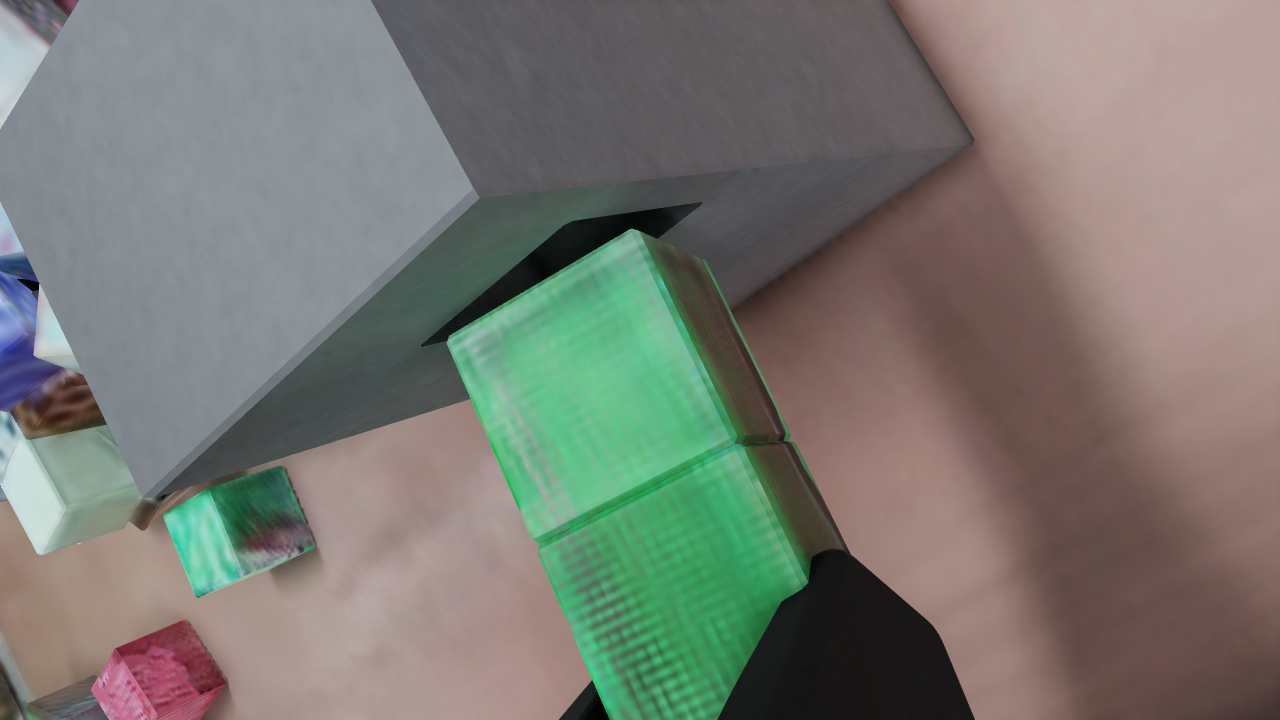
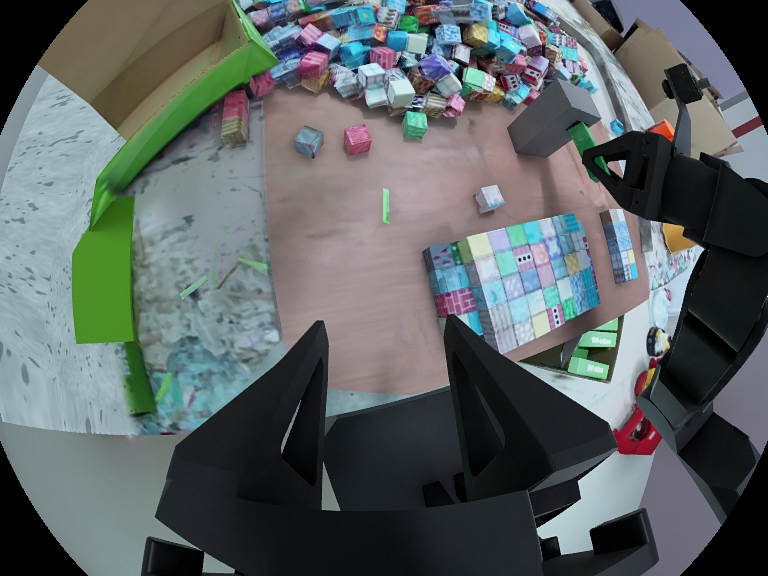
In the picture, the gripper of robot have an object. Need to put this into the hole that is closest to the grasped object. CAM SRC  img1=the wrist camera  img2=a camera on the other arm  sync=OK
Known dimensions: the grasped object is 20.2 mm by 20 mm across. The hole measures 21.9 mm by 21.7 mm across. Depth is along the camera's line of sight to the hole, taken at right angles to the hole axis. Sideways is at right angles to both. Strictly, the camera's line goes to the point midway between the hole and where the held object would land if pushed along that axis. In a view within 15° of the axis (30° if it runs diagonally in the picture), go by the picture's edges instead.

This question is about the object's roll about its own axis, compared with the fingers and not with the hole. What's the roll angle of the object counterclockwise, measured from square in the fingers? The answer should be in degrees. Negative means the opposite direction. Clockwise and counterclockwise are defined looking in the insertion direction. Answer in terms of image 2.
-18

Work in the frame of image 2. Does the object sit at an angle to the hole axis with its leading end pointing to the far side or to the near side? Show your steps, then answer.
If it were straight, the object would be seen about 64° from end-on
It's seen about 60° from end-on
Its back end leans 64 - 60 = 4° to the near side, so its leading end points to the far side
Answer: far side

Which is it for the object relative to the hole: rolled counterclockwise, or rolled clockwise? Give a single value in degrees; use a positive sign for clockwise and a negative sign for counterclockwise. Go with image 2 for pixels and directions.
19
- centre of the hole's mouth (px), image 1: (564, 273)
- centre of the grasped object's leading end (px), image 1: (581, 295)
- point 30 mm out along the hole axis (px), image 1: (720, 554)
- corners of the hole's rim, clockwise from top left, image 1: (417, 348), (568, 221), (705, 201), (562, 312)
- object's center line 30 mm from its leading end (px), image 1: (719, 592)
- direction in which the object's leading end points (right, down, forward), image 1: [-0.42, -0.89, 0.20]
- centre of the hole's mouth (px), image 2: (576, 127)
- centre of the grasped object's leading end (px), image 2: (578, 129)
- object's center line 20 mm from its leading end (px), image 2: (586, 144)
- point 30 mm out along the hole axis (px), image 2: (586, 151)
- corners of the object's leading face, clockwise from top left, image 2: (567, 130), (582, 121), (588, 128), (574, 136)
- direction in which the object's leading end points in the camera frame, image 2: [-0.14, -0.98, 0.16]
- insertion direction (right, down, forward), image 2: [-0.14, -0.99, 0.07]
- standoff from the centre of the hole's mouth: 2.8 mm
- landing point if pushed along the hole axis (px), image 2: (577, 127)
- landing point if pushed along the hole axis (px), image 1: (567, 269)

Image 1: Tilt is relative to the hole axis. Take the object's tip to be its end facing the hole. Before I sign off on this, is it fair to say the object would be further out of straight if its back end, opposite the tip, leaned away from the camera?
No
